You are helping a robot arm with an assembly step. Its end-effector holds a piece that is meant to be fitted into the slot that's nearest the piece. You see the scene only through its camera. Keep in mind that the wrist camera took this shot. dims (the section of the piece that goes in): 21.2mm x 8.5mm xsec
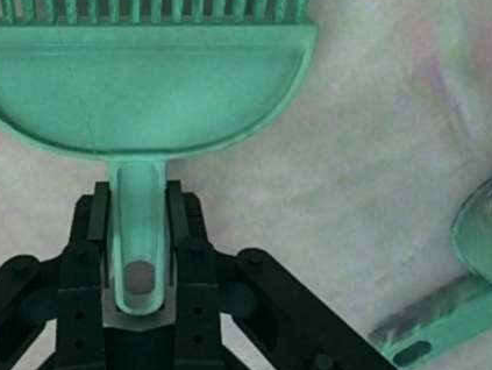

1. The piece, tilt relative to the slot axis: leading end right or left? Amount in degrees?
1° left
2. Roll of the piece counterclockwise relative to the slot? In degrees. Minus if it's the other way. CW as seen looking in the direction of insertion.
2
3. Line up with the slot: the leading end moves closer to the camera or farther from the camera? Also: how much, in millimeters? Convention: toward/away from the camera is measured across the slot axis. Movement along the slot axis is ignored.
5.1 mm farther
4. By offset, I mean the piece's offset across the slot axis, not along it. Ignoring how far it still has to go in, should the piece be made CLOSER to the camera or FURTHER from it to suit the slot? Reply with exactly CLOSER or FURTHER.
FURTHER
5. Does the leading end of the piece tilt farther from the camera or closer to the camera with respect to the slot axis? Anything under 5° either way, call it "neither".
neither
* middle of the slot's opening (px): (139, 301)
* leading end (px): (140, 308)
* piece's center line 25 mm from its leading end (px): (139, 266)
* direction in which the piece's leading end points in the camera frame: [-0.01, 0.90, 0.44]
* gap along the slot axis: 1.8 mm
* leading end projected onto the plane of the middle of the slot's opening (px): (140, 311)
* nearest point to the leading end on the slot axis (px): (139, 299)
